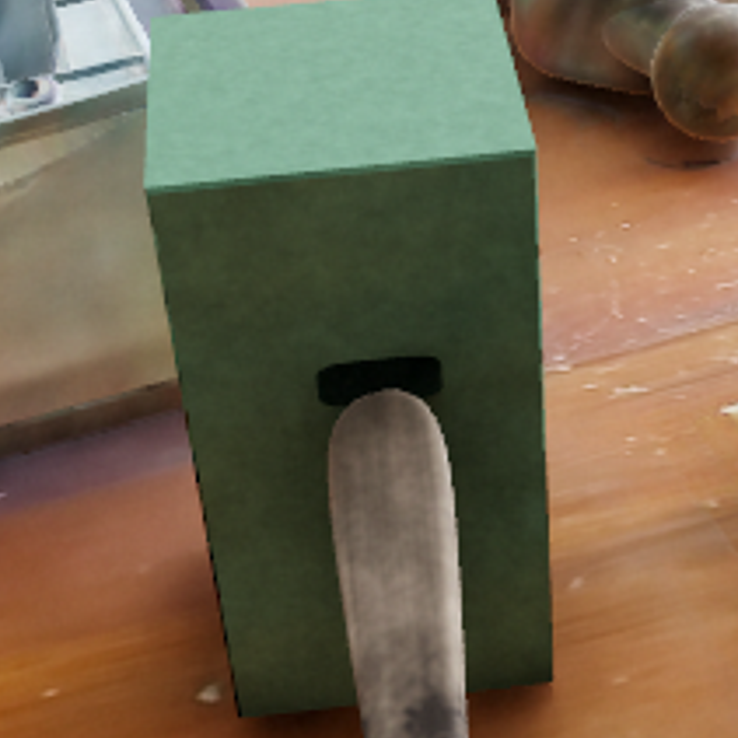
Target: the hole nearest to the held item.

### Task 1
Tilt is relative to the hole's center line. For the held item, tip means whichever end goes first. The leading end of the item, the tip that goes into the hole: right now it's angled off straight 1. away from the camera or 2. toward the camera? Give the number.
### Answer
2
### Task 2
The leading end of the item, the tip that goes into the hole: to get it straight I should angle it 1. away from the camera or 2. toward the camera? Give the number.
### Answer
1
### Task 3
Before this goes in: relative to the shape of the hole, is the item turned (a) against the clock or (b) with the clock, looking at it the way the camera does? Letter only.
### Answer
a
